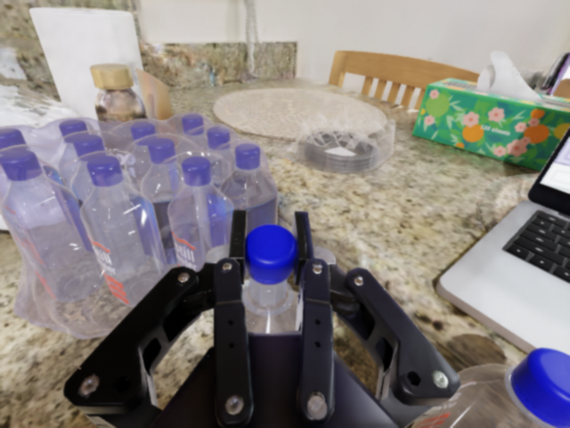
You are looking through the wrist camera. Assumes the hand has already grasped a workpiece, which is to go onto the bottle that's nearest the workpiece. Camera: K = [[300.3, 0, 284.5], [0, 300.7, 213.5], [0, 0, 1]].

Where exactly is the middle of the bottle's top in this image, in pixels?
[268, 272]
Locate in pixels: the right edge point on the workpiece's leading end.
[294, 263]
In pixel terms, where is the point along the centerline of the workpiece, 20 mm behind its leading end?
[270, 242]
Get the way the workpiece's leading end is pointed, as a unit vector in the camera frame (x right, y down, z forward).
[-0.07, 0.66, 0.75]
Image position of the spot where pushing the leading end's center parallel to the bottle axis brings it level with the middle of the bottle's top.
[269, 272]
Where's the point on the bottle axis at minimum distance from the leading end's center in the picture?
[268, 263]
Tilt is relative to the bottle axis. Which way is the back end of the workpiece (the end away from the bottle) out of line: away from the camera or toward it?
Toward it
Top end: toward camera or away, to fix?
away
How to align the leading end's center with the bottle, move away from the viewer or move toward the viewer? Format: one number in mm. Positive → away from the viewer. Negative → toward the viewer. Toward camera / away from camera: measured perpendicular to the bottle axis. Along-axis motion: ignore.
-0.3
